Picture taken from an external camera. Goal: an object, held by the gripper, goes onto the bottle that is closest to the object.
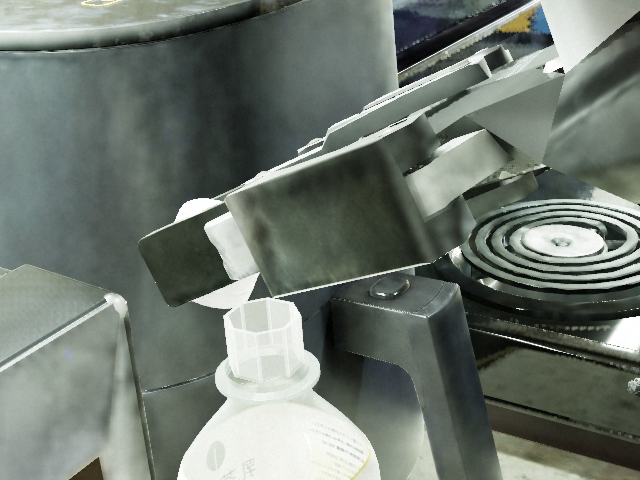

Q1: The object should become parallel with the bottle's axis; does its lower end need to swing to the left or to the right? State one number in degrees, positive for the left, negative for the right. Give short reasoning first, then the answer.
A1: Lower end at (203,278)
10 mm back along its center line: (215,251)
If it were straight, that would be at (199,248)
The difference has a component of 15.5 px to the right
At about 3.44 px/mm, that's 15.5 / 3.44 = 4.5 mm
Its rear end leans asin(4.5 / 10) = 27° that way, so its lower end points to the left
Answer: -27
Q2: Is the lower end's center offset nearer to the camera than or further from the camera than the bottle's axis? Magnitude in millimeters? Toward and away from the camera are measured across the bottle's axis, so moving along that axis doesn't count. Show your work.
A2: Lower end at (203,278), bottle at (261,315)
Gap along the axis ≈ 15.2 mm
Pushed straight on, it lands at (209,323)
Its miss has a component of 1.4 px nearer to the camera
Scale that way ≈ 1.56 px/mm
Offset = 1.4 / 1.56 = 0.9 mm
Answer: 0.9 mm nearer
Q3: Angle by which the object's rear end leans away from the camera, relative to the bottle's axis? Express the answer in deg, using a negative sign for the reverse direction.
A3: -7
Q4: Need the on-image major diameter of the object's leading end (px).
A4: 98
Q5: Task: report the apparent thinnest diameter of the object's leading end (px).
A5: 49
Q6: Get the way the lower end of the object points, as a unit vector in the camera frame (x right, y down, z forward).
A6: [-0.40, 0.81, 0.42]
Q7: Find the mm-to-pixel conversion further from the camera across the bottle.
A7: 1.6
